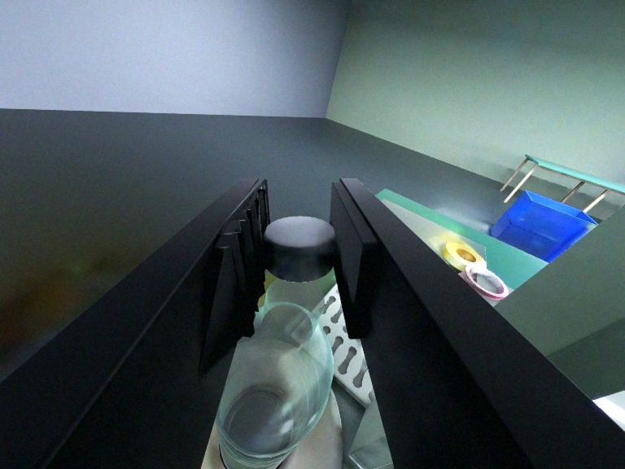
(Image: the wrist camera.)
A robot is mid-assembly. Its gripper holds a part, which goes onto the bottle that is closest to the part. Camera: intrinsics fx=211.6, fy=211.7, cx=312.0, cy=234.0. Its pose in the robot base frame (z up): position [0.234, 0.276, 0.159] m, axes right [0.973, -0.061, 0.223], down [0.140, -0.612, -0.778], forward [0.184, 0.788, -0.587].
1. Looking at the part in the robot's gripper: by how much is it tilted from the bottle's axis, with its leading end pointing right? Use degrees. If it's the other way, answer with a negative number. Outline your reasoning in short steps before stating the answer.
Leading end at (300, 262)
10 mm back along its center line: (300, 238)
If it were straight, that would be at (305, 242)
The difference has a component of 6.4 px left
At about 2.87 px/mm, that's 6.4 / 2.87 = 2.2 mm
Its top leans asin(2.2 / 10) = 13° that way, so its leading end points right
Answer: 13
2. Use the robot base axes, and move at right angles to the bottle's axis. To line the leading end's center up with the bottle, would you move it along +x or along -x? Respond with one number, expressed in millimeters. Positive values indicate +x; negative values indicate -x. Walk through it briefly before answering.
Move right ≈ 2.0 mm, along [0.98, -0.22, 0.00]
Move farther from the camera ≈ -8.5 mm, along [0.22, 0.98, 0.00]
x: 2.0 × 0.98 + -8.5 × 0.22 = 0.1 mm
Answer: 0.1
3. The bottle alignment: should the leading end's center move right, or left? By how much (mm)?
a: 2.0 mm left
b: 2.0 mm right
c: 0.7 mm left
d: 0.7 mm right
b
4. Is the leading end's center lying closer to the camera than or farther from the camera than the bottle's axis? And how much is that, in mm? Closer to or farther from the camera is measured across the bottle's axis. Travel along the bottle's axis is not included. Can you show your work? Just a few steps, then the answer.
Leading end at (300, 262), bottle at (295, 298)
Gap along the axis ≈ 9.6 mm
Pushed straight on, it lands at (295, 279)
Its miss has a component of 17.9 px farther from the camera
Scale that way ≈ 2.09 px/mm
Offset = 17.9 / 2.09 = 8.6 mm
Answer: 8.6 mm farther
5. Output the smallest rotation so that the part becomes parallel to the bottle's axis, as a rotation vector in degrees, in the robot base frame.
[11, 11, 0]
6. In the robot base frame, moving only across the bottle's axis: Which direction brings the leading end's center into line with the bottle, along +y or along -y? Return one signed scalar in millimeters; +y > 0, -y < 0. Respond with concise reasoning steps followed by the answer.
Move right ≈ 2.0 mm, along [0.98, -0.22, 0.00]
Move farther from the camera ≈ -8.5 mm, along [0.22, 0.98, 0.00]
y: 2.0 × -0.22 + -8.5 × 0.98 = -8.8 mm
Answer: -8.8
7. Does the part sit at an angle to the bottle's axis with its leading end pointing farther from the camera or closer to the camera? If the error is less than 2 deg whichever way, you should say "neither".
closer
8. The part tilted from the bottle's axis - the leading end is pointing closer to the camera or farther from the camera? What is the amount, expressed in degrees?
9 deg closer
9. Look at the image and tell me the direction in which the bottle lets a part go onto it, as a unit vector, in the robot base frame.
[0.00, 0.00, -1.00]
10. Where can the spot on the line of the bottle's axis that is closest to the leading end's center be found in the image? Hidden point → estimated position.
(300, 281)
